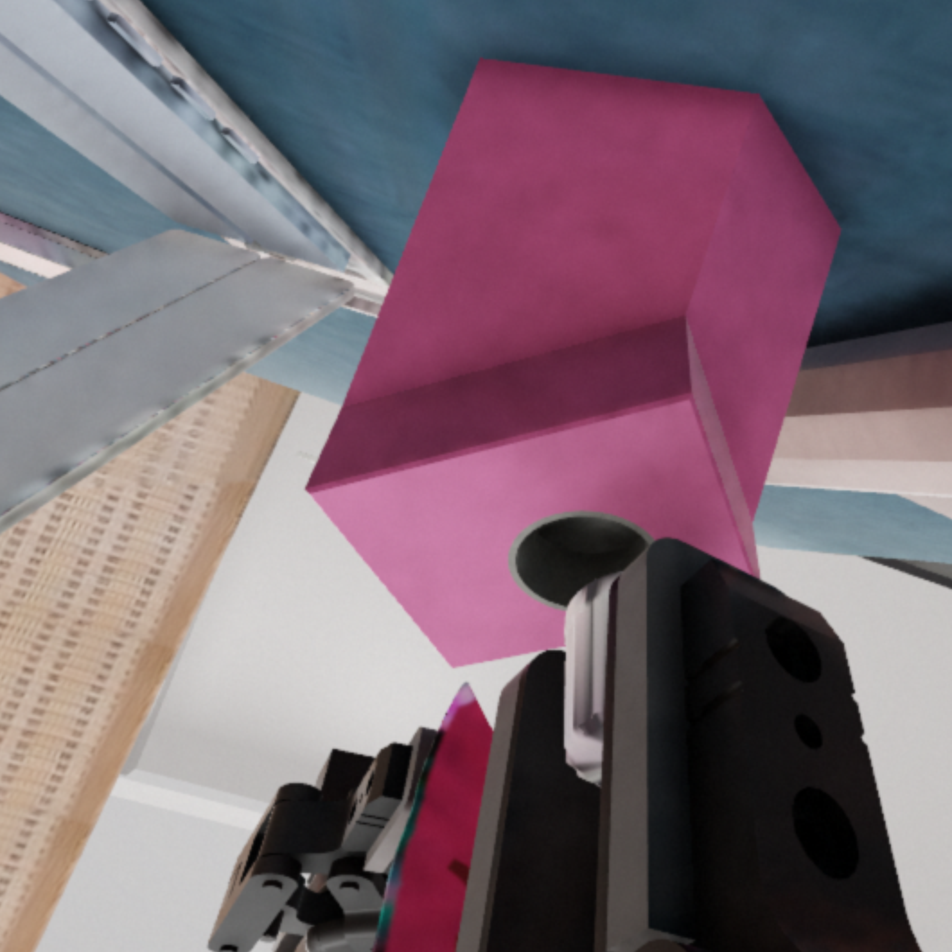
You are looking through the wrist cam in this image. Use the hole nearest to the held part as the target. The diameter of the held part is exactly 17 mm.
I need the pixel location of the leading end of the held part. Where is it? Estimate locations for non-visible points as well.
[637, 620]
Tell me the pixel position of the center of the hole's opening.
[586, 565]
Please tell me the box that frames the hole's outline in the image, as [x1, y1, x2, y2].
[516, 516, 656, 609]
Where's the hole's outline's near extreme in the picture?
[586, 516]
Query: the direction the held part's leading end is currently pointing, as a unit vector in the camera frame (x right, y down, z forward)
[-0.03, -0.59, 0.81]
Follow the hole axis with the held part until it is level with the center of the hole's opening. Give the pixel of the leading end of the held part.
[637, 533]
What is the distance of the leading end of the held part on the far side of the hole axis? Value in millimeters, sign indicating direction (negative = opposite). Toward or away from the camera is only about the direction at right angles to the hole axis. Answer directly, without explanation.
-7
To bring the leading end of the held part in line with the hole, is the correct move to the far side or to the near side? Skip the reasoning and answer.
Far side
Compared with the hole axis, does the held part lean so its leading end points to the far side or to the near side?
Far side
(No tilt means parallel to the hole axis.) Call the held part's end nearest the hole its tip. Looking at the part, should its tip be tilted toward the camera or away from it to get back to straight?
toward
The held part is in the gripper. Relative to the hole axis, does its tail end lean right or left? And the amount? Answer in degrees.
1 deg right
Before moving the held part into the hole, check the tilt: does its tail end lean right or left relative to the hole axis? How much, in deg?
1 deg right
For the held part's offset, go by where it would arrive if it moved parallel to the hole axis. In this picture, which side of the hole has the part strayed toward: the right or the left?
It has strayed toward the right.
